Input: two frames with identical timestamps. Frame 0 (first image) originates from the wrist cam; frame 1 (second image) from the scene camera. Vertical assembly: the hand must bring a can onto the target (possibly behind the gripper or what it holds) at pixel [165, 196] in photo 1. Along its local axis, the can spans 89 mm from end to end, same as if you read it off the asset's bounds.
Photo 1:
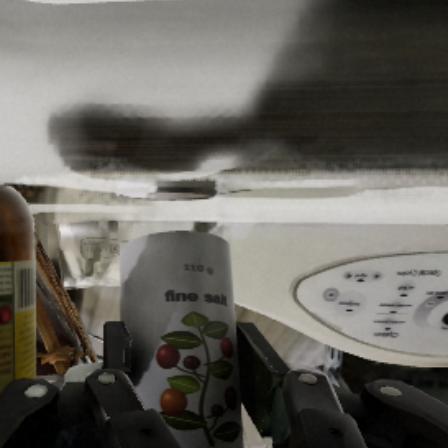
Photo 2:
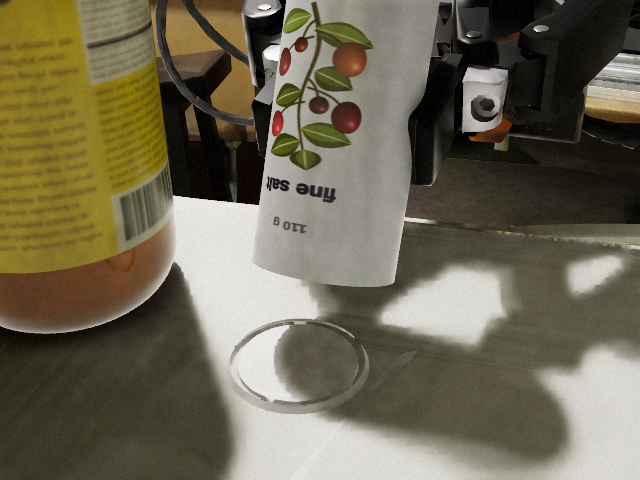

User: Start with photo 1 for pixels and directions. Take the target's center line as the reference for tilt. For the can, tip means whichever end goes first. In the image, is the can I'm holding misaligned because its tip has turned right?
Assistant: No
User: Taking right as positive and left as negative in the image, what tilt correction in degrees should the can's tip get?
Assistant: 4°
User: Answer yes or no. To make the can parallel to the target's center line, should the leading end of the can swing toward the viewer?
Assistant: Yes
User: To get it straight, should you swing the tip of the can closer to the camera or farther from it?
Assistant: closer
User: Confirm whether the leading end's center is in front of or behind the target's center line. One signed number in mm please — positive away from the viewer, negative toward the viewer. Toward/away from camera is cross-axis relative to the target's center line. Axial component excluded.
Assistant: -14.1
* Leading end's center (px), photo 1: (174, 252)
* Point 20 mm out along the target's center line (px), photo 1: (163, 247)
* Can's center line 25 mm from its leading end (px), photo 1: (176, 318)
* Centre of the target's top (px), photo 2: (297, 358)
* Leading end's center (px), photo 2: (323, 269)
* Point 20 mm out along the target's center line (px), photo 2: (295, 299)
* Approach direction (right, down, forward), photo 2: [0.01, 0.87, 0.49]
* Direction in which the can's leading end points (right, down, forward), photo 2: [-0.14, 0.98, 0.14]
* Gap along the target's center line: 21.7 mm
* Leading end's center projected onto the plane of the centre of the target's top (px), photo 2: (323, 331)
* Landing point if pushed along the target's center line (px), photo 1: (176, 192)
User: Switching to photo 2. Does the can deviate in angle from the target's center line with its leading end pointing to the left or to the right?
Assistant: Left
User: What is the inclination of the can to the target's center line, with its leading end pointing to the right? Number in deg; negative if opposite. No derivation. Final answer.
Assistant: -9
